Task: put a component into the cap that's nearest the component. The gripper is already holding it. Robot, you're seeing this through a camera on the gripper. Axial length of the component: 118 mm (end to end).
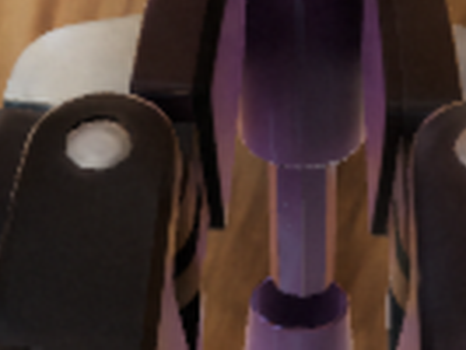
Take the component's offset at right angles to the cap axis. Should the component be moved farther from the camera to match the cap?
Yes
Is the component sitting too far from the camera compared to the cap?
No
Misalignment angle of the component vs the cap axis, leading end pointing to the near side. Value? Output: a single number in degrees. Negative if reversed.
-1.0
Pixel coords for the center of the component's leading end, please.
x=302, y=276
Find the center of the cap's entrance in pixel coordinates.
x=299, y=300
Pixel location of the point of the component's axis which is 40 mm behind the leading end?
x=302, y=46
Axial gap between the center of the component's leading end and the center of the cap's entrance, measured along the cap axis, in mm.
7 mm
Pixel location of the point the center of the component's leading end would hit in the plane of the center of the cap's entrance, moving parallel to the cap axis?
x=301, y=309
